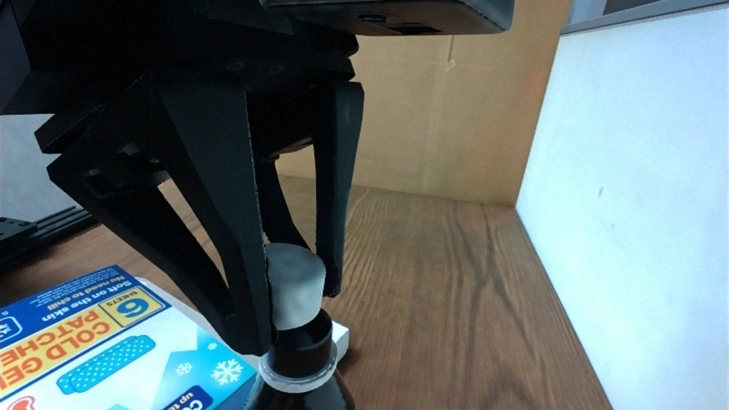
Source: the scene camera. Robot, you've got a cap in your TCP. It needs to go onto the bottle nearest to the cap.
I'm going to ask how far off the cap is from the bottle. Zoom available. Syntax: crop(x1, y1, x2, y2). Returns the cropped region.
crop(130, 180, 360, 410)
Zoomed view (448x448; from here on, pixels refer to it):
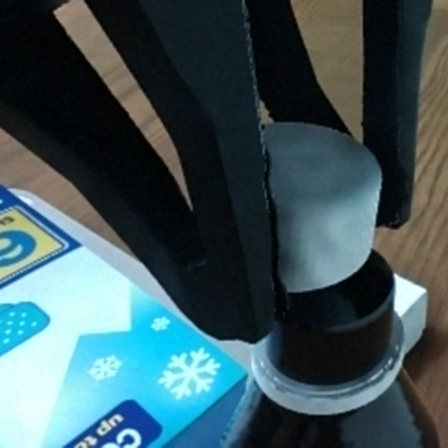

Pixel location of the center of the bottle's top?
(330, 278)

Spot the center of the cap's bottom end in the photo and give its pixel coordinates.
(287, 234)

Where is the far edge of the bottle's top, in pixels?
(328, 236)

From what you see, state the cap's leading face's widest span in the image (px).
174 px

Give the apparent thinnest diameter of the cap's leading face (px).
105 px

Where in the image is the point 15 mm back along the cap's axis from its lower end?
(296, 162)

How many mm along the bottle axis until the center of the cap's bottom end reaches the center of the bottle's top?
11.9 mm

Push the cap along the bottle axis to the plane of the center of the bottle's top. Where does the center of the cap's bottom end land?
(288, 286)

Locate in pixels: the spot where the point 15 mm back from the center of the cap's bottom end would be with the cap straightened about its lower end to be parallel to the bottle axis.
(286, 163)

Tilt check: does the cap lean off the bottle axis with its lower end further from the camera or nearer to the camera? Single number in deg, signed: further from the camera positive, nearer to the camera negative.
-1.3

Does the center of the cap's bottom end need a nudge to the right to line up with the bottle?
yes

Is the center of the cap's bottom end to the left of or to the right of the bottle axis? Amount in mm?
left, 7.7 mm

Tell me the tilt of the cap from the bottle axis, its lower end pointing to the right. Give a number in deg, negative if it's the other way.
-6.3

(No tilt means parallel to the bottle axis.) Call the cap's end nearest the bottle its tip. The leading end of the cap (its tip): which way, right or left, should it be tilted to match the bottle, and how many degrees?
Right, 6.3°

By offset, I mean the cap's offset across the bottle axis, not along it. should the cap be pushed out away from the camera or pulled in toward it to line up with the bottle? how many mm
pushed out away from the camera, 1.4 mm

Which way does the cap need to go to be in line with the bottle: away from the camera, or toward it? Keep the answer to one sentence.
It needs to go away from the camera.

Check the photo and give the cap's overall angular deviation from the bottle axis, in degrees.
6.4°
